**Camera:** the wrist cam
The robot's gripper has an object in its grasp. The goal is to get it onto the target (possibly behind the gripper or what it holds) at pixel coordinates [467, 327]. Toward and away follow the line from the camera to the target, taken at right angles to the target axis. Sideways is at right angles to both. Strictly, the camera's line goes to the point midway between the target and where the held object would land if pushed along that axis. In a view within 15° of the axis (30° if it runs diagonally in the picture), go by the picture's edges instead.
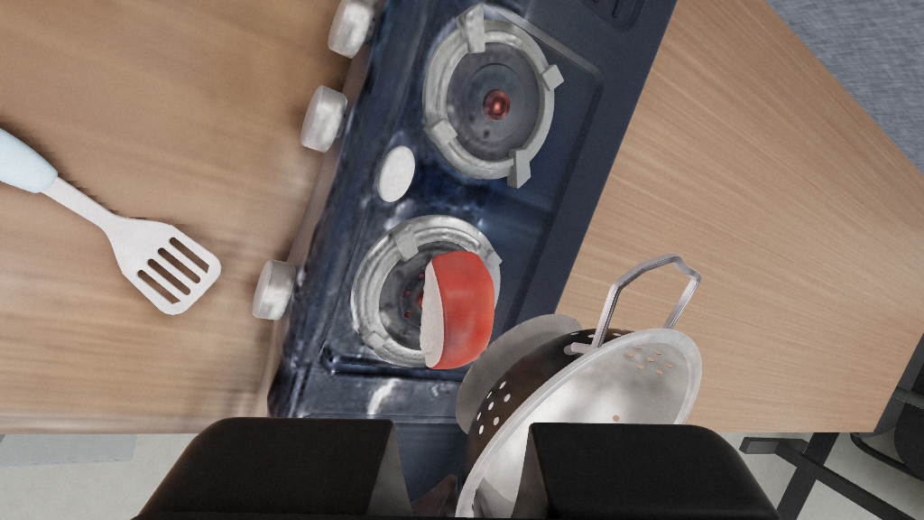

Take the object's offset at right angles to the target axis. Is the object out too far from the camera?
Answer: Yes
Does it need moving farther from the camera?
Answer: No.
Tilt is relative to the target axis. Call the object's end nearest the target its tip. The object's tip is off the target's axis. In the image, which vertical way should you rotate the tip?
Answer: Down
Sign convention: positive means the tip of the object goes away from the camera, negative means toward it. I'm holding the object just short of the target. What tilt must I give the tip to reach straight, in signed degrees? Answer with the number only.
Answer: 9
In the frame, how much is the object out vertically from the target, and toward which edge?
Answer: 0.8 mm, toward the bottom edge
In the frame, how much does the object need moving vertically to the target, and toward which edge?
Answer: 0.8 mm, toward the top edge
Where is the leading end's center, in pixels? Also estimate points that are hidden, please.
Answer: (523, 378)
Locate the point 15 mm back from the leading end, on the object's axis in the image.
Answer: (547, 406)
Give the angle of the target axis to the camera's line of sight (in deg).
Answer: 38°
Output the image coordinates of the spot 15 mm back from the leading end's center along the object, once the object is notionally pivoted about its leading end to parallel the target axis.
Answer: (548, 399)
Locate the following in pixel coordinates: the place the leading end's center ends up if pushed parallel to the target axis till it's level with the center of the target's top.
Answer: (473, 334)
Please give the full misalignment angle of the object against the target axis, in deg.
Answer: 12°
